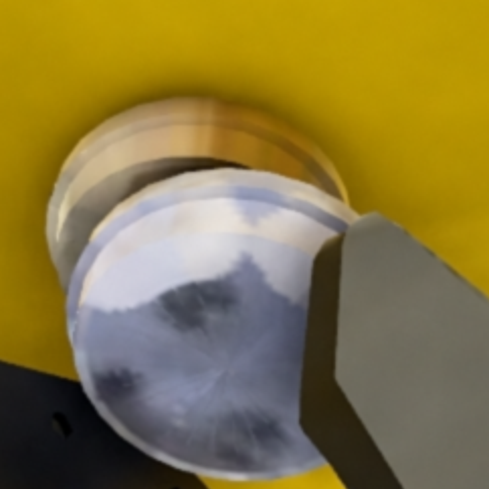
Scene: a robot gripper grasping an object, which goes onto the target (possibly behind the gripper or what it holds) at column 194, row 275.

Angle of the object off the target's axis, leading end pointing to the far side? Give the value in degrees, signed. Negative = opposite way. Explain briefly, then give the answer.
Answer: Leading end at (238, 315)
10 mm back along its center line: (222, 401)
If it were straight, that would be at (233, 415)
The difference has a component of 11.5 px to the near side
At about 9.35 px/mm, that's 11.5 / 9.35 = 1.2 mm
Its rear end leans asin(1.2 / 10) = 7° that way, so its leading end points to the far side
So: +7
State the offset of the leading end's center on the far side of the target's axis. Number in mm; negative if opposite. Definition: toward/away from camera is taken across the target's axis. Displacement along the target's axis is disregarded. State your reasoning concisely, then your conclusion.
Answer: Leading end at (238, 315), target at (194, 275)
Gap along the axis ≈ 4.6 mm
Pushed straight on, it lands at (241, 275)
Its miss has a component of 3.8 px to the near side
Scale that way ≈ 9.14 px/mm
Offset = 3.8 / 9.14 = 0.4 mm
So: -0.4
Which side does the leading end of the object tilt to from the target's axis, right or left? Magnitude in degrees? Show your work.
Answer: Leading end at (238, 315)
10 mm back along its center line: (222, 401)
If it were straight, that would be at (233, 415)
The difference has a component of 12.2 px left
At about 14.54 px/mm, that's 12.2 / 14.54 = 0.8 mm
Its rear end leans asin(0.8 / 10) = 5° that way, so its leading end points right
So: Right, 5°
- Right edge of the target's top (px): (337, 287)
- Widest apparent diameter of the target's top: 286 px
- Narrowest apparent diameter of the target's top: 212 px
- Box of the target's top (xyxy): [55, 155, 338, 370]
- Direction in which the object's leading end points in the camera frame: [0.16, -0.57, 0.80]
